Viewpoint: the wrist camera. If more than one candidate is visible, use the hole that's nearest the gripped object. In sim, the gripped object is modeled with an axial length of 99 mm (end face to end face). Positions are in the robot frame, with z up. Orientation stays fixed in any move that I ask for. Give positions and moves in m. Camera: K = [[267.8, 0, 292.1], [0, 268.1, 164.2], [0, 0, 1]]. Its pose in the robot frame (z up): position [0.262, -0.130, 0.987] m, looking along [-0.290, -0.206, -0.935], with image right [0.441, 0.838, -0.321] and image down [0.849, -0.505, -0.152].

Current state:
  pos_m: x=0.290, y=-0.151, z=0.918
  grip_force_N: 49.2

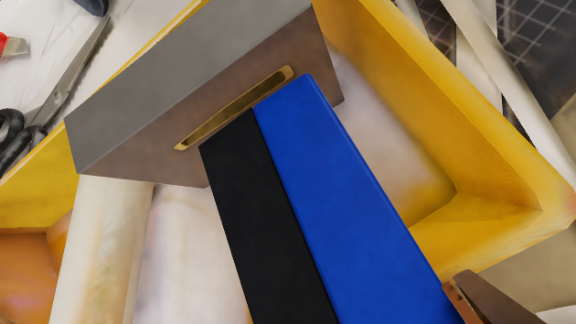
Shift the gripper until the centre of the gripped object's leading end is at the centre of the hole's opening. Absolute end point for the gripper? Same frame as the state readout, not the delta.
x=0.281, y=-0.160, z=0.912
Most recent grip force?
49.2 N
